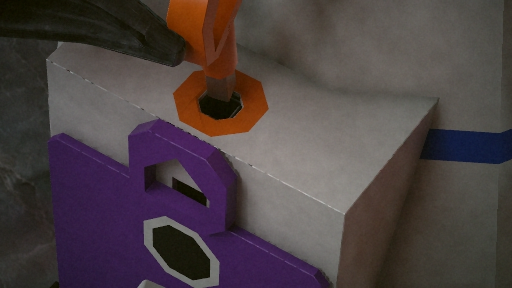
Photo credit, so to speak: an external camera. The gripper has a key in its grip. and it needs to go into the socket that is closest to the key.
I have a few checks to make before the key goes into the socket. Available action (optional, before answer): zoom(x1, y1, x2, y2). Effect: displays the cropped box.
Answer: zoom(150, 10, 290, 150)
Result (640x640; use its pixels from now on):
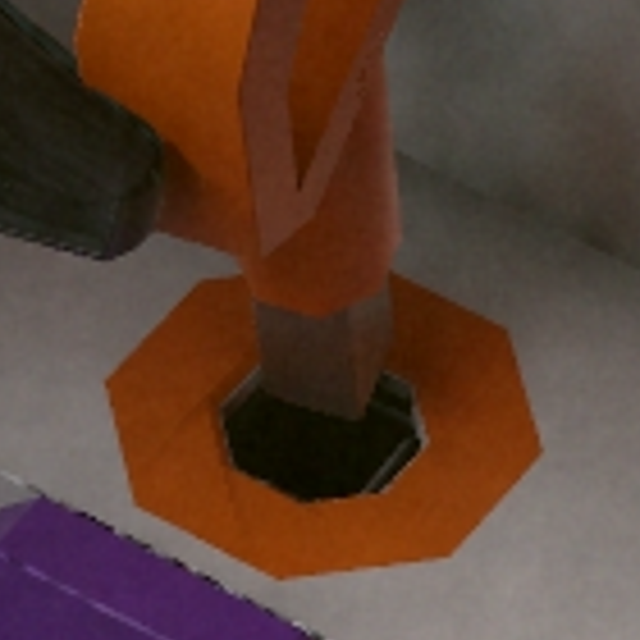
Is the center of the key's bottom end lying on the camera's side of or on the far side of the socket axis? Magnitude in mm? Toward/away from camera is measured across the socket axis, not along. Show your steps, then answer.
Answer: Leading end at (331, 381), socket at (323, 416)
Gap along the axis ≈ 2.4 mm
Pushed straight in, it lands at (330, 402)
Its miss has a component of 14.6 px away from the camera
Scale that way ≈ 9.49 px/mm
Offset = 14.6 / 9.49 = 1.5 mm
Answer: 1.5 mm to the far side
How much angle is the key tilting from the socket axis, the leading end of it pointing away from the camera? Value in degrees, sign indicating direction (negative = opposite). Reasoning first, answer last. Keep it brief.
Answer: If it were straight, the key would be seen about 43° from end-on
It's seen about 28° from end-on
Its rear end leans 43 - 28 = 15° towards the camera, so its leading end points away from the camera
Answer: 15
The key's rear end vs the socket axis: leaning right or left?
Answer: left
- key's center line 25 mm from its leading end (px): (313, 224)
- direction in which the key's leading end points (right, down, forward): [0.04, 0.44, 0.90]
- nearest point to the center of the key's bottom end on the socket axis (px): (323, 395)
